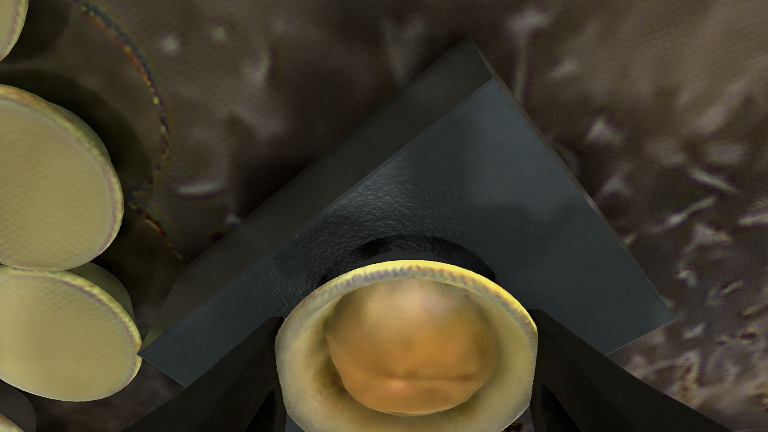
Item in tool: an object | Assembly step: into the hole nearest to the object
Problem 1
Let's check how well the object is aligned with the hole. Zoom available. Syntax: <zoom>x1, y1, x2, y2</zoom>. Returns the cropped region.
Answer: <zoom>130, 12, 550, 432</zoom>
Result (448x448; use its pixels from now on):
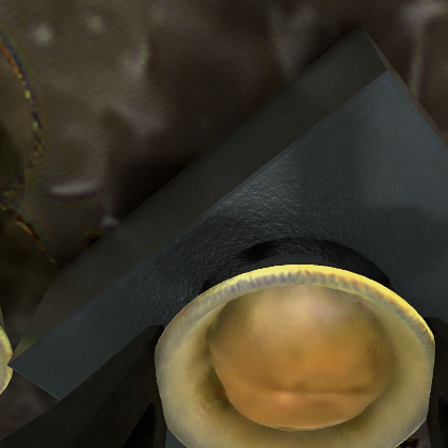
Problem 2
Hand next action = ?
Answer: Move the object 0.7 mm right and 4.6 mm farther from the camera. Then slide it straight in.
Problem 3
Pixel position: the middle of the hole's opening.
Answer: (296, 323)
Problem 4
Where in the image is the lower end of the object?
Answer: (292, 314)
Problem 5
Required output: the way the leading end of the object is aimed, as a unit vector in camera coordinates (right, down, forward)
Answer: [0.01, -0.50, 0.87]
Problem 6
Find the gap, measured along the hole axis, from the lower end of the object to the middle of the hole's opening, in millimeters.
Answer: 2.3 mm
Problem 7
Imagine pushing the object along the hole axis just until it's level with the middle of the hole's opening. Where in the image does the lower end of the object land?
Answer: (292, 307)
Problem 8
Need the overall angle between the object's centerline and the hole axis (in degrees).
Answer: 1 degree
